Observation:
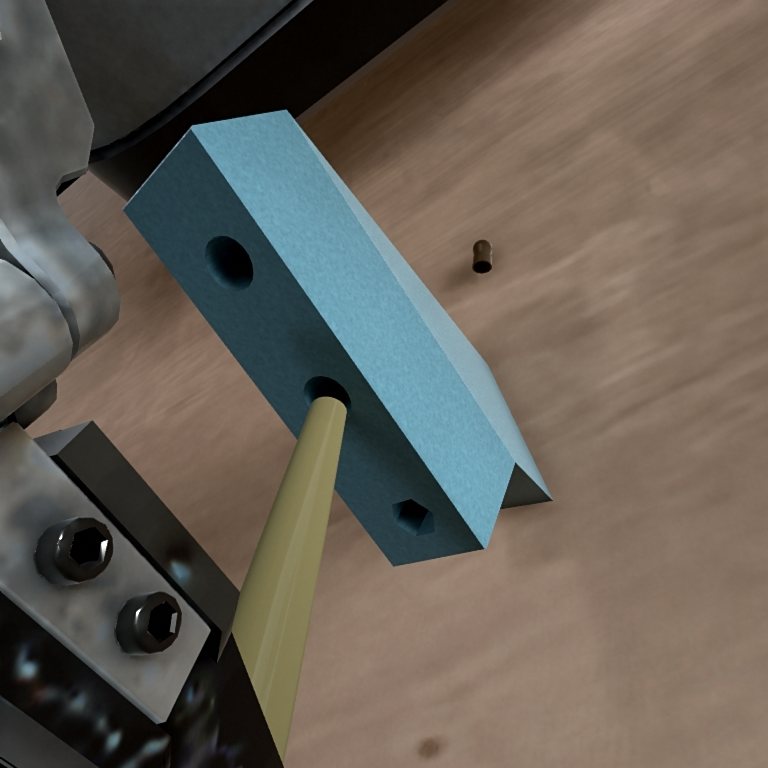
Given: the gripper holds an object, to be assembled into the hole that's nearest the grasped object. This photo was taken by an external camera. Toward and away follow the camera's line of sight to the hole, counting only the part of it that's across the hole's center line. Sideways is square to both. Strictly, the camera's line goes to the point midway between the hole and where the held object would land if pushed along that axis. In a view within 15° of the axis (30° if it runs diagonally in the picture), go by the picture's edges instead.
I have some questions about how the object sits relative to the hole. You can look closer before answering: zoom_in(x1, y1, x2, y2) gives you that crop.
zoom_in(190, 330, 400, 540)
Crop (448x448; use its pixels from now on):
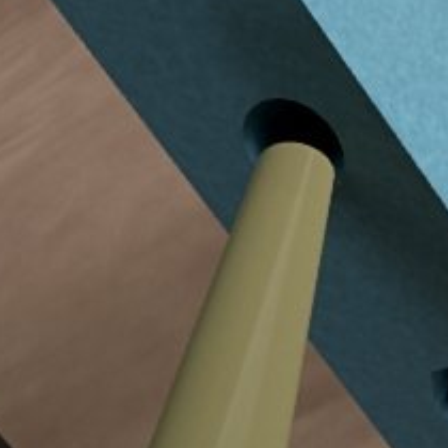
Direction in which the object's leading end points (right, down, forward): [0.12, -0.68, 0.72]
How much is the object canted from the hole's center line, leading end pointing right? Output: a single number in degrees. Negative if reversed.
-19
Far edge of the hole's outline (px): (265, 179)
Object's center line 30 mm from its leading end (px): (232, 401)
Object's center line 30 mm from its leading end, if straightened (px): (141, 342)
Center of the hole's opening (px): (292, 148)
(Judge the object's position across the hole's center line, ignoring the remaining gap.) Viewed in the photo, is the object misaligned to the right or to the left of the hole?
Right
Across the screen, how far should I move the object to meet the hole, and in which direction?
1.9 mm to the left
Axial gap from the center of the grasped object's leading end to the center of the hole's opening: 1.6 mm
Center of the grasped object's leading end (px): (296, 169)
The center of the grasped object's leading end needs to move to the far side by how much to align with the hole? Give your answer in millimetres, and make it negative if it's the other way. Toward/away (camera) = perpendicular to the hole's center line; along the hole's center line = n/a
-0.5
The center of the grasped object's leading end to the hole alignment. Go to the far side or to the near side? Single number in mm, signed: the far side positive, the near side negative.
-0.5
